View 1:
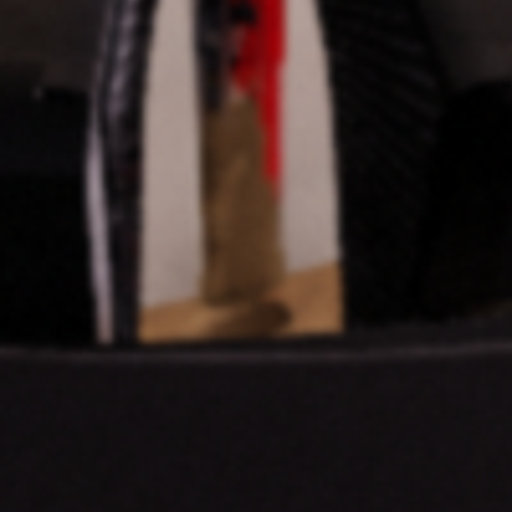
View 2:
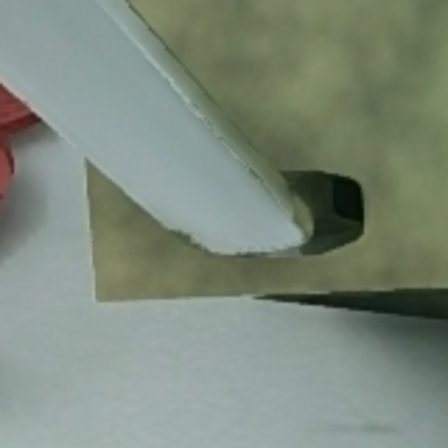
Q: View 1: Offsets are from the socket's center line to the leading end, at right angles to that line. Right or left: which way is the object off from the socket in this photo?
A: It's off to the right.
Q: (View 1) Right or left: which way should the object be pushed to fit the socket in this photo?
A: It should be pushed to the left.
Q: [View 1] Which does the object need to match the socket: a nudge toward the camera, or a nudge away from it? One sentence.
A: It needs a nudge toward the camera.
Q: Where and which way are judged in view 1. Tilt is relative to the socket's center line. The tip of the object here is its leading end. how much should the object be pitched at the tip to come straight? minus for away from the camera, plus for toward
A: +19°
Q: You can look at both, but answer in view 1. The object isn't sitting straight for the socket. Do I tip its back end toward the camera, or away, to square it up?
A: Away
